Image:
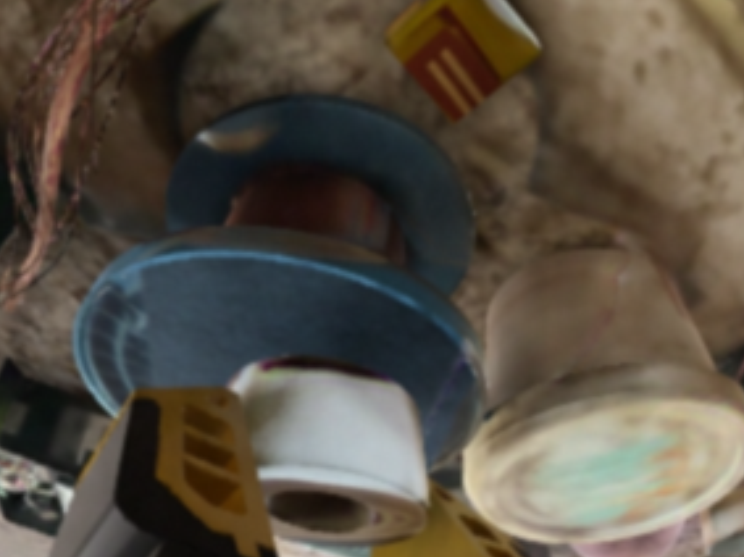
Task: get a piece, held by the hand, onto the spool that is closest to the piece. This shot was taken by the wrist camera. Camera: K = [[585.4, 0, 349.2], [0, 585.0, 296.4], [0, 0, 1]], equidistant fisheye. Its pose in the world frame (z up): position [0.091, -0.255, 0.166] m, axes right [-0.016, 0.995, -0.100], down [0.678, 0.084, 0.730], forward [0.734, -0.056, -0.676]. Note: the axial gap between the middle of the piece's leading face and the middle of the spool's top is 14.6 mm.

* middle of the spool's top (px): (274, 400)
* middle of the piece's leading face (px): (321, 413)
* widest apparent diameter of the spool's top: 402 px
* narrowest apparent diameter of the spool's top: 221 px
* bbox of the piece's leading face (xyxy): [224, 353, 420, 458]
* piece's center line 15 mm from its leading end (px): (313, 462)
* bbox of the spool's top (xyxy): [83, 253, 478, 485]
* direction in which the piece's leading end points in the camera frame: [0.11, -0.73, 0.68]
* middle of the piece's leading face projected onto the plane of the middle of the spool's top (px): (328, 369)
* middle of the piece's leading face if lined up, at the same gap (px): (265, 440)

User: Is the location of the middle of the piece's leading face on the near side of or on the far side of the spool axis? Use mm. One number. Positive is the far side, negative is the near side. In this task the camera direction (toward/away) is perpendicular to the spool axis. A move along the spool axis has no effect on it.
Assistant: -21.8

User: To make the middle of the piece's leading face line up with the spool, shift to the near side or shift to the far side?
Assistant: far side

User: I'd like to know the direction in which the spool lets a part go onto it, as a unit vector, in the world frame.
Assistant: [0.00, 0.00, -1.00]

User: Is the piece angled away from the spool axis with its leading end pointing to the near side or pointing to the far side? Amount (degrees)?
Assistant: 0.0°

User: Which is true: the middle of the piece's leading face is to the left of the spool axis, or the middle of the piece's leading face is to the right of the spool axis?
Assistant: right

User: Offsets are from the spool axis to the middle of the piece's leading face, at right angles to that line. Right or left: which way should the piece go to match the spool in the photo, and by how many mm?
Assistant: Left, 14.1 mm

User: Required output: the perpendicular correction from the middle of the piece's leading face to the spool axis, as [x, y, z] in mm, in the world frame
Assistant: [19.4, -17.2, 0.0]

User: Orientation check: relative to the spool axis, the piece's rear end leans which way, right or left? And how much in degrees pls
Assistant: 0.4° left

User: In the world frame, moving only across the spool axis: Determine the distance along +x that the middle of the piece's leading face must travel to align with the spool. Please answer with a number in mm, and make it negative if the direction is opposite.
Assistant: 19.4
